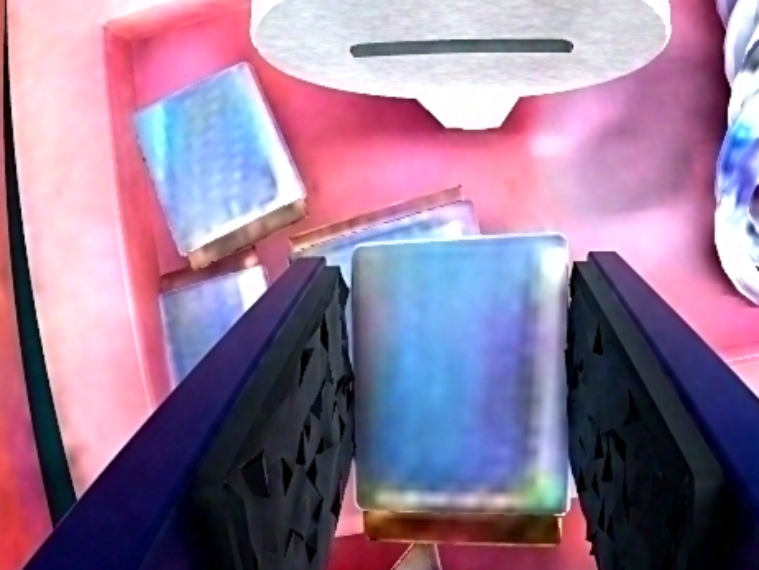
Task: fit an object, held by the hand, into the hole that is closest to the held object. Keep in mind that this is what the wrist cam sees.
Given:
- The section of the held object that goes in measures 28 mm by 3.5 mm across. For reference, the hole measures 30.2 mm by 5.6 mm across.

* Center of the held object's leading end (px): [460, 232]
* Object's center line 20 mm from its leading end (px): [462, 391]
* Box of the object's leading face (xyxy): [356, 230, 568, 236]
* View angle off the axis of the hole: 70°
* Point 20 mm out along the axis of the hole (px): [462, 190]
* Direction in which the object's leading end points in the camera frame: [-0.01, -1.00, -0.09]
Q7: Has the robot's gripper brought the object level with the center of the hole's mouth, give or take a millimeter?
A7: No
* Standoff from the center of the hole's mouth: 25.8 mm
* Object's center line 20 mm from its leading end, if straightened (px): [462, 391]
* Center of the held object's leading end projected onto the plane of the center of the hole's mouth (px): [458, 39]
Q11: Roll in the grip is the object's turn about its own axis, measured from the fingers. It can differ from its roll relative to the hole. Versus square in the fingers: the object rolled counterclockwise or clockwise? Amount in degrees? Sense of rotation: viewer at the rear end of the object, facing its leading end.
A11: 2° counterclockwise
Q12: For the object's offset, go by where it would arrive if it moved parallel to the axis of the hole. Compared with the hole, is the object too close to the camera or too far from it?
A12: Too close
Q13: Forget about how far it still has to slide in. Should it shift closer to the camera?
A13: No
